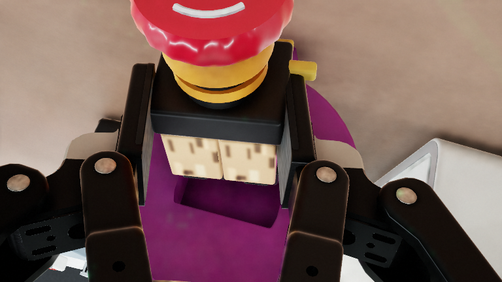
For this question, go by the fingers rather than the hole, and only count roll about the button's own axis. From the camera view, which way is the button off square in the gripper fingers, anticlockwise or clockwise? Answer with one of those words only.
clockwise
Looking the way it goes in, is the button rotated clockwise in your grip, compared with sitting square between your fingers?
Yes
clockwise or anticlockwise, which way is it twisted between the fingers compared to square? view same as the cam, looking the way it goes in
clockwise
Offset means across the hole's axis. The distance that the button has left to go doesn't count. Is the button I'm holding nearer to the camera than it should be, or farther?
It's farther than it should be.
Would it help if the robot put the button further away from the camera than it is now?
No
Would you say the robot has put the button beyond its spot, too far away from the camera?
Yes
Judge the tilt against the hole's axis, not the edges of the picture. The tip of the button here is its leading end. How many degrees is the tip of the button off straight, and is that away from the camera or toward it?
10°, toward the camera
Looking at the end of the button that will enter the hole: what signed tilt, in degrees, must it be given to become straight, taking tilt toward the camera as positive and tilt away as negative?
-10°
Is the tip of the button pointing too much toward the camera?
Yes
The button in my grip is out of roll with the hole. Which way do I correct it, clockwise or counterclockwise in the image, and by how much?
Clockwise, by 8°.
